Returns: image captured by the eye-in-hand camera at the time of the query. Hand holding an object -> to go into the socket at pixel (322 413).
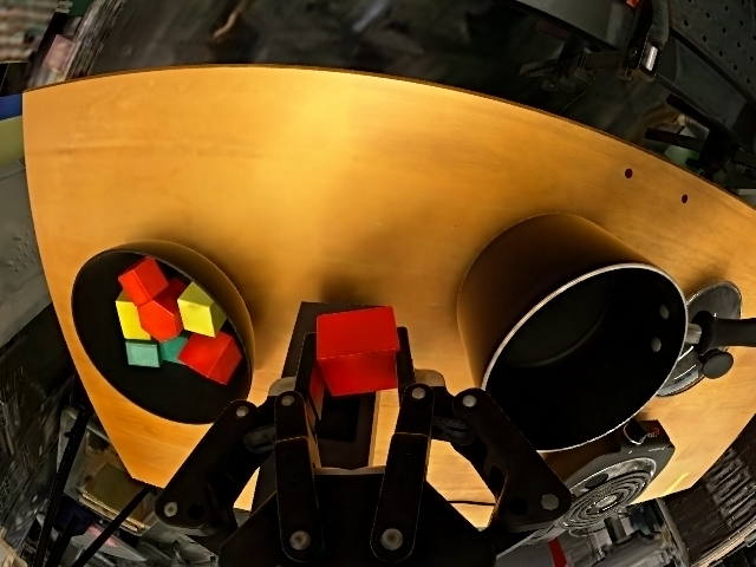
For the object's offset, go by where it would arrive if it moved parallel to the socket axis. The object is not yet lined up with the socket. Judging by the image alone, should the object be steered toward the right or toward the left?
Toward the left
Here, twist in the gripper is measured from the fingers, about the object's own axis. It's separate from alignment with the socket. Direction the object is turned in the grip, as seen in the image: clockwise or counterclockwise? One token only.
counterclockwise
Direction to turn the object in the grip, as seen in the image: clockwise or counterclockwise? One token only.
clockwise
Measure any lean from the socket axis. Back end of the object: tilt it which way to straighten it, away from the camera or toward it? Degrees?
Toward the camera, 5.0°
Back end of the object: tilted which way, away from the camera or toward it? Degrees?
Away from the camera, 5.0°
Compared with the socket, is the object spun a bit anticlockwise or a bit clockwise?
anticlockwise
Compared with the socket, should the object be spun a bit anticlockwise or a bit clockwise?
clockwise
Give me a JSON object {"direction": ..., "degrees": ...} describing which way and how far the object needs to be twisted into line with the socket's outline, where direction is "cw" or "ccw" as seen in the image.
{"direction": "cw", "degrees": 11.8}
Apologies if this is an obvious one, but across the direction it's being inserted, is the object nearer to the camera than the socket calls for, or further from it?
further
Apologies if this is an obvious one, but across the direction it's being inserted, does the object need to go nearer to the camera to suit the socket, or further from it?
nearer
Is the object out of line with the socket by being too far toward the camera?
No
